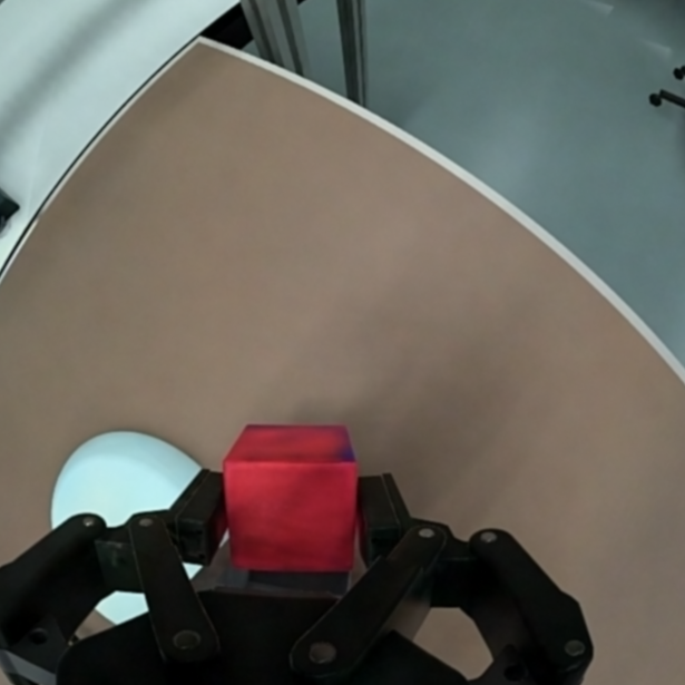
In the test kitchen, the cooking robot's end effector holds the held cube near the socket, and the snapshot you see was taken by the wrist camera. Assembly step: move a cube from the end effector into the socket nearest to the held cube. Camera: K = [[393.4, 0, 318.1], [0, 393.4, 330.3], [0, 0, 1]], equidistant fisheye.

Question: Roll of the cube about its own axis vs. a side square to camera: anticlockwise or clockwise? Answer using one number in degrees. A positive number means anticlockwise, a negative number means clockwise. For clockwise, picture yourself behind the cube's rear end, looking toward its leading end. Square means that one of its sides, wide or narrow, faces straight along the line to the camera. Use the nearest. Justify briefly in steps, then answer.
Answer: Across its leading end, its midline runs from (241, 538) to (349, 540)
Square to the camera, that would run from (241, 540) to (348, 538)
So it's rolled about 4° clockwise
Answer: -4
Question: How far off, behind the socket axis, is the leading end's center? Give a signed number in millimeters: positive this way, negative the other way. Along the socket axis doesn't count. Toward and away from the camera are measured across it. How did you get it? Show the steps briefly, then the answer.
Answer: Leading end at (295, 540), socket at (291, 567)
Gap along the axis ≈ 10.5 mm
Pushed straight in, it lands at (293, 560)
Its miss has a component of 6.9 px away from the viewer
Scale that way ≈ 0.96 px/mm
Offset = 6.9 / 0.96 = 7.2 mm
Answer: 7.2
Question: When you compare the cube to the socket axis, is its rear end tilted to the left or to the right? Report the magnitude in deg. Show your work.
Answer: Leading end at (295, 540)
30 mm back along its center line: (293, 482)
If it were straight, that would be at (300, 479)
The difference has a component of 6.8 px to the left
At about 2.31 px/mm, that's 6.8 / 2.31 = 2.9 mm
Its rear end leans asin(2.9 / 30) = 6° that way, so its leading end points to the right
Answer: Left, 6°
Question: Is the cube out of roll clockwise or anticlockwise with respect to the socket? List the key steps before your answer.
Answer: Across its leading end, its midline runs from (241, 538) to (349, 540)
Matched to the socket, that would run from (243, 535) to (349, 543)
So it's rolled about 7° anticlockwise
Answer: Anticlockwise
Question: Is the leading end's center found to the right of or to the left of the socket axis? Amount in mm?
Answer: Right, 0.5 mm
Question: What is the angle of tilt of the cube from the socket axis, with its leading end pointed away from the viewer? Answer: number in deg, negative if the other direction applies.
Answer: 9
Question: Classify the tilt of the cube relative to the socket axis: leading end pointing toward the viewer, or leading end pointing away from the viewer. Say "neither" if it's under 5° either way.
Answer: Away
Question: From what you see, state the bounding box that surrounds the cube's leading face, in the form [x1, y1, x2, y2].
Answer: [231, 513, 353, 572]
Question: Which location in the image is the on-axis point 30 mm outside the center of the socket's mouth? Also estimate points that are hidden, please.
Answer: (297, 506)
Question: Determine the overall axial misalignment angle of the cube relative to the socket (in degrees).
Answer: 10°
